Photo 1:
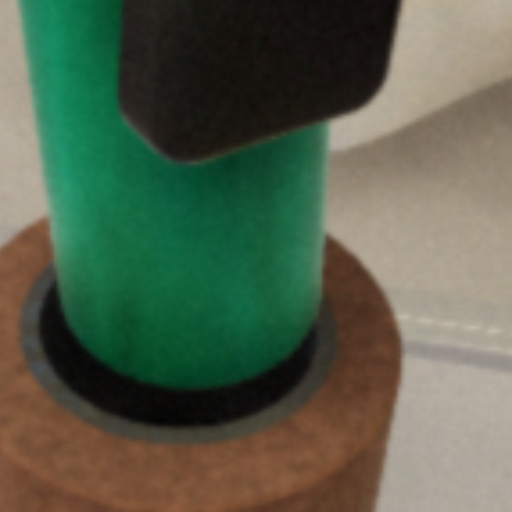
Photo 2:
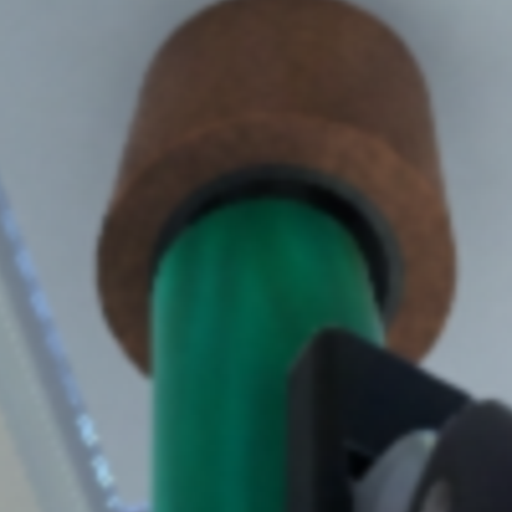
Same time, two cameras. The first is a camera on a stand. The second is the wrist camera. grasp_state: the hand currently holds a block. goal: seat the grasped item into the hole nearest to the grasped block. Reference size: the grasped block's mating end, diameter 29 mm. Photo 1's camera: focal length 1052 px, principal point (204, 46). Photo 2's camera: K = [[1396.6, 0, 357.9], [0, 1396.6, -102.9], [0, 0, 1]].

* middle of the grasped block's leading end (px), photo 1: (190, 287)
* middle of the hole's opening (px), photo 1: (179, 318)
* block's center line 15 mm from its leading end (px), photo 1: (188, 182)
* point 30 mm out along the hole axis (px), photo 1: (191, 83)
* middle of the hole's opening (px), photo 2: (276, 278)
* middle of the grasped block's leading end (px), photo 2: (261, 289)
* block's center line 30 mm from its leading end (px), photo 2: (276, 446)
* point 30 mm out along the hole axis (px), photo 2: (269, 428)
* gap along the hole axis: 2.9 mm
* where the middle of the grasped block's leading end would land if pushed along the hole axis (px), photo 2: (261, 277)
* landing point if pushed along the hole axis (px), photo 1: (189, 307)

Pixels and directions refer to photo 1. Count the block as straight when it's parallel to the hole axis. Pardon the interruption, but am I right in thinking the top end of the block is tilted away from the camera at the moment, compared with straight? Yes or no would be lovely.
No

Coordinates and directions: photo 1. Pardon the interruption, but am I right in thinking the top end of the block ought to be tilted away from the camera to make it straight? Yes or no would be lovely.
Yes

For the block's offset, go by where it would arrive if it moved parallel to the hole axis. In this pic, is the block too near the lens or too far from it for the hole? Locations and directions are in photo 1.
Too far

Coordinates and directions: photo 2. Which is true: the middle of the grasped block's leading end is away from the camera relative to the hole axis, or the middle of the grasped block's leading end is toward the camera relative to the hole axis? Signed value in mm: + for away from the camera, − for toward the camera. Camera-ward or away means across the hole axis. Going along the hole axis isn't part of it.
-0.1

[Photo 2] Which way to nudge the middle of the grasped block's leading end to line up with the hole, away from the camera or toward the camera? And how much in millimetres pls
away, 0.1 mm
